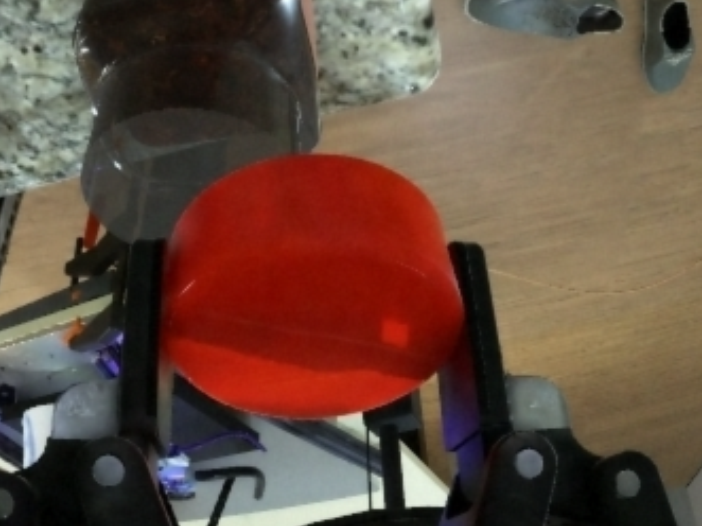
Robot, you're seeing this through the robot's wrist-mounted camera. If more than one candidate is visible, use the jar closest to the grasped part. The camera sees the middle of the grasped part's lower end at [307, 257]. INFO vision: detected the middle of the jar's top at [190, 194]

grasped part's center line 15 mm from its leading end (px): [311, 316]
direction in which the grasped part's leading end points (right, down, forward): [-0.06, -0.69, 0.72]
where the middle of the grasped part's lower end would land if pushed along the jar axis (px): [303, 186]
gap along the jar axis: 19.8 mm
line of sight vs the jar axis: 47.7°
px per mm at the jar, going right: 4.4

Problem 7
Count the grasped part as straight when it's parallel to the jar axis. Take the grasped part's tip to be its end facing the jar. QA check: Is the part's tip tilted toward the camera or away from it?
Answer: The tip is tilted 5.7° away from the camera.

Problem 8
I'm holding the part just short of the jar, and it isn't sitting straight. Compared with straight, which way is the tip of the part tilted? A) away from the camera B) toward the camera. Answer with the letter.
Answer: A

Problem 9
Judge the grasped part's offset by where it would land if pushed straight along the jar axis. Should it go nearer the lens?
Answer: No
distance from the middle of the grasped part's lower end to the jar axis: 25.3 mm
